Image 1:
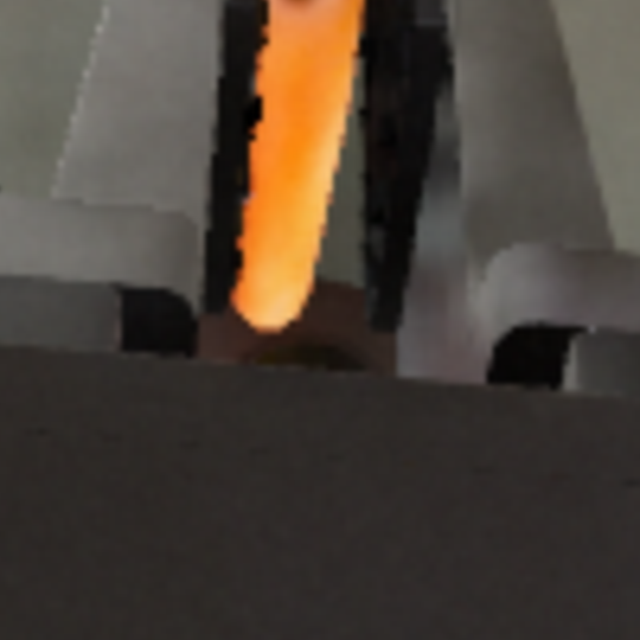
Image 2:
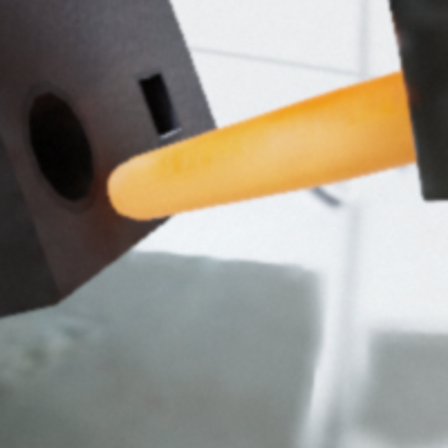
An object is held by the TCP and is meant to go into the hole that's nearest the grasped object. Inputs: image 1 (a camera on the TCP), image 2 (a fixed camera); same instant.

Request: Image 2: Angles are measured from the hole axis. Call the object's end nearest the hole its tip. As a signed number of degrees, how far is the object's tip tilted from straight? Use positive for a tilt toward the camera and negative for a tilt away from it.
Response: -4°

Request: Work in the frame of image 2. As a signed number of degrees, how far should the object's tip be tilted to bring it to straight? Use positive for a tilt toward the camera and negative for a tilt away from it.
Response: +4°

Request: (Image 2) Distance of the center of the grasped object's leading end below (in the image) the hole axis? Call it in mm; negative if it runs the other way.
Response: 6.8

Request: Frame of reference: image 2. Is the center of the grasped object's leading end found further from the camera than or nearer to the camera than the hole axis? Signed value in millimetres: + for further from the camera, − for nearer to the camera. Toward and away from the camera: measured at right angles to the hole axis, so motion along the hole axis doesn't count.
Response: 6.6

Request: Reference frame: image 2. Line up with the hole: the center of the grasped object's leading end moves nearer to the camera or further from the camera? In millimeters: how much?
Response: 6.6 mm nearer

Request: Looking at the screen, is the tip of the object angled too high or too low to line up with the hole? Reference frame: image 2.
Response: Too high

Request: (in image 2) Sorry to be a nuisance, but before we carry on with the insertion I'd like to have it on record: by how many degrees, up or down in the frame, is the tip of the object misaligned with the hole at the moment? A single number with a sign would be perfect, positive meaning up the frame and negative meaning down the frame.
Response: +2°
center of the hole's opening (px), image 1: (308,393)
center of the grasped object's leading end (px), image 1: (267,308)
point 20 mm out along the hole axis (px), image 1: (314,240)
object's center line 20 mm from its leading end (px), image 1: (287,151)
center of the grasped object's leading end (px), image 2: (120,193)
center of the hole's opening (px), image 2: (62,146)
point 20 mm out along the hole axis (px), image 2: (234,85)
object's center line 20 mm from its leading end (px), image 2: (285,149)
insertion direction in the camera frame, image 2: [-0.80, 0.28, 0.53]
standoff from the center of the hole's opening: 1.4 mm
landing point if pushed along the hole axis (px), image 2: (109,197)
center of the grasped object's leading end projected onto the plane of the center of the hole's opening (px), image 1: (266,318)

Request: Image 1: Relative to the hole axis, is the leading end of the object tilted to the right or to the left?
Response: left

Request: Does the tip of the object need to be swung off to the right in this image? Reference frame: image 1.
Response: Yes.
